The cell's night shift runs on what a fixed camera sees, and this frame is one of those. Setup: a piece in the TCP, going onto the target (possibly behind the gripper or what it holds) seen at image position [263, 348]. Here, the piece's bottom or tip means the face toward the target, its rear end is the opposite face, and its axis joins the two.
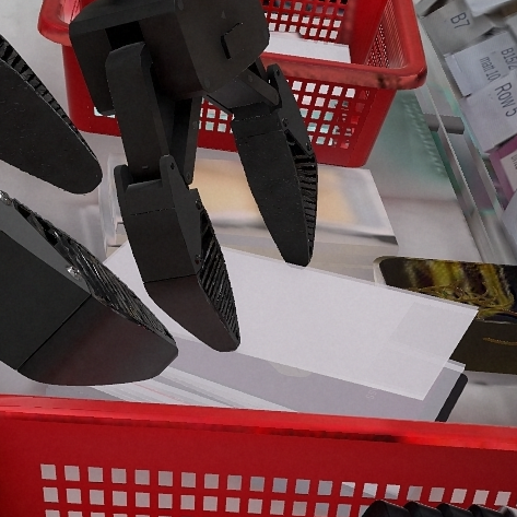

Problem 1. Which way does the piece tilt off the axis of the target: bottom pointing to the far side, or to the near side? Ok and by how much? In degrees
near side, 1.4 degrees
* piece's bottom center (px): (270, 308)
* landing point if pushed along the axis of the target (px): (263, 347)
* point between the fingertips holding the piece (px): (275, 334)
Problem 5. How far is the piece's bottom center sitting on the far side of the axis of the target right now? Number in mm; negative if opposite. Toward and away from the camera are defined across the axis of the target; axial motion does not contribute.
+1
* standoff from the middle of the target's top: 21 mm
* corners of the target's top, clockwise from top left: (54, 332), (134, 254), (466, 364), (414, 458)
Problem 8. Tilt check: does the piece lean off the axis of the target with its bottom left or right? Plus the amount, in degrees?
right, 5.6 degrees
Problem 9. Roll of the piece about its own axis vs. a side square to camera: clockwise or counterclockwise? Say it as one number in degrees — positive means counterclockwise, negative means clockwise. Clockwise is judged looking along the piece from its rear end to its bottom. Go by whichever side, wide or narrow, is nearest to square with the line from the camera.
-19.9
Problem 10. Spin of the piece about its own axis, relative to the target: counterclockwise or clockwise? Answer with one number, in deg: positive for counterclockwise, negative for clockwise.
-1.1
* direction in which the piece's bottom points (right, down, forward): [-0.04, 0.90, 0.44]
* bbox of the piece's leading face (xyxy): [58, 230, 478, 400]
